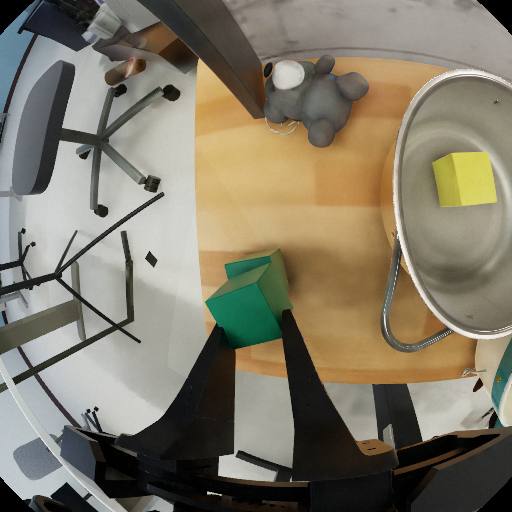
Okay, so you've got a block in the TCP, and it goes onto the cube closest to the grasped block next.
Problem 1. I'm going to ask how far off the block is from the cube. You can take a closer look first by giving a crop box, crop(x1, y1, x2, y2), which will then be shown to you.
crop(210, 210, 360, 360)
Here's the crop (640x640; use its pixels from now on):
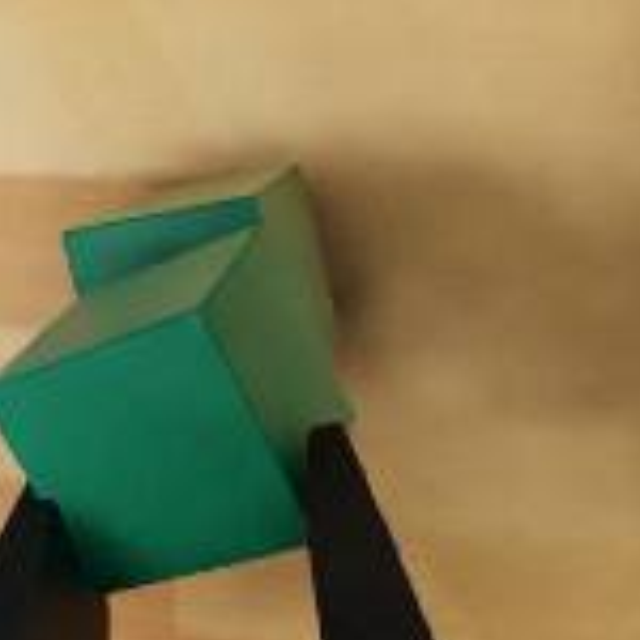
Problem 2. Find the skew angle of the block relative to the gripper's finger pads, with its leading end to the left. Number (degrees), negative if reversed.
-5
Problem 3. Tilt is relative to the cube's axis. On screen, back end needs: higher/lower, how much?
Higher, 5°
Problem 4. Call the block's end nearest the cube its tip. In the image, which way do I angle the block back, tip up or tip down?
Tip down
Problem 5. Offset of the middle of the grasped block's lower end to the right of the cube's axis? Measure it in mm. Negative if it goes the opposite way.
7
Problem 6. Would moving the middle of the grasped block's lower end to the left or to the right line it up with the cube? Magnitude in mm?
7 mm left
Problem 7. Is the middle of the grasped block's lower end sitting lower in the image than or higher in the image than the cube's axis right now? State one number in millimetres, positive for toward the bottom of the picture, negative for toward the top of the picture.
4
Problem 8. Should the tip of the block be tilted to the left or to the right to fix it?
The tip should be tilted to the right.
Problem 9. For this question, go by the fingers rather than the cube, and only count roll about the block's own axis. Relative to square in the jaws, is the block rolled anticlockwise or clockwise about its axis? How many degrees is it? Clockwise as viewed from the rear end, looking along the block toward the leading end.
11° anticlockwise
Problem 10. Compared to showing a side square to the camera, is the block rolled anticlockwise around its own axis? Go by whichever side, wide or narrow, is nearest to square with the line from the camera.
No
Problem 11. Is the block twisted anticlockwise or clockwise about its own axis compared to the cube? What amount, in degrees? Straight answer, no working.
12° anticlockwise
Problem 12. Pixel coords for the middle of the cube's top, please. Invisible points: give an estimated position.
(176, 317)
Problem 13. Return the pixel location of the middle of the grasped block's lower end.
(214, 357)
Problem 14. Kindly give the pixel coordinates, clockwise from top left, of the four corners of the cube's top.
(57, 231), (254, 194), (301, 405), (107, 425)
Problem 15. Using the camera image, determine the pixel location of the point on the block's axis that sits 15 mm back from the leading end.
(181, 409)
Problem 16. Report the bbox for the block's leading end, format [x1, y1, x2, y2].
[74, 220, 359, 475]
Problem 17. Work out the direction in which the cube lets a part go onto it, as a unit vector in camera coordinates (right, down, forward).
[0.31, -0.18, 0.93]
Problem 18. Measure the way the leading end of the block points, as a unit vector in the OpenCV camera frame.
[0.28, -0.27, 0.92]
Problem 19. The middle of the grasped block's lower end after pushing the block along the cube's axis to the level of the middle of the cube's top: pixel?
(223, 347)
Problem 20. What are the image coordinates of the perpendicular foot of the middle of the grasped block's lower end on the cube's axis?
(166, 326)
